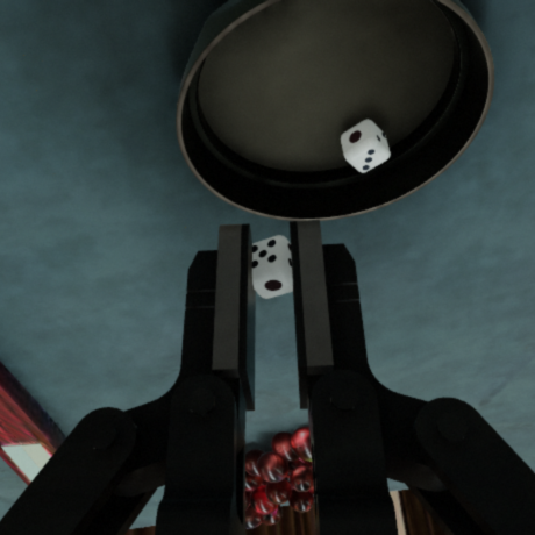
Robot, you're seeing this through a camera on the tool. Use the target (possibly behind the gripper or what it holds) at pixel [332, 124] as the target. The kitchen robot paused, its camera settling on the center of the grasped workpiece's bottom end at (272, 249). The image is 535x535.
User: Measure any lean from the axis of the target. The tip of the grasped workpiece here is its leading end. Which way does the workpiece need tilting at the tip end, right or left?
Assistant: Left

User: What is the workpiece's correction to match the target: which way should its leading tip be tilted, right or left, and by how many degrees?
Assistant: Left, 4 degrees
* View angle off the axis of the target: 45°

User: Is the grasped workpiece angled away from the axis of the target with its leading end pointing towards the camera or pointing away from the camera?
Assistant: Away

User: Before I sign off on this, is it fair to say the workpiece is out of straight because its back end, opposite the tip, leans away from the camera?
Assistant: No
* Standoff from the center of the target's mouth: 34.3 mm

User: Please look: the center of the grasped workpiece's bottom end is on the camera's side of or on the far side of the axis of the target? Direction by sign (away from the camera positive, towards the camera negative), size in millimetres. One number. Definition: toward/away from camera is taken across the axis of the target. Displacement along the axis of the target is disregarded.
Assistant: 3.6
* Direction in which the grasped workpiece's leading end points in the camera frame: [0.02, -0.79, 0.62]
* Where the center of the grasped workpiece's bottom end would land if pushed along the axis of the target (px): (260, 147)

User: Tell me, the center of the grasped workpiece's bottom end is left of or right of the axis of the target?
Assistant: Left

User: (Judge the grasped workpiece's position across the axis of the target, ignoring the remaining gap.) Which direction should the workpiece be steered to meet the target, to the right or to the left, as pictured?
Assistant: It should be steered to the right.
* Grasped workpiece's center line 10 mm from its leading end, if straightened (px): (276, 283)
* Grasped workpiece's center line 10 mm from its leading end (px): (273, 281)
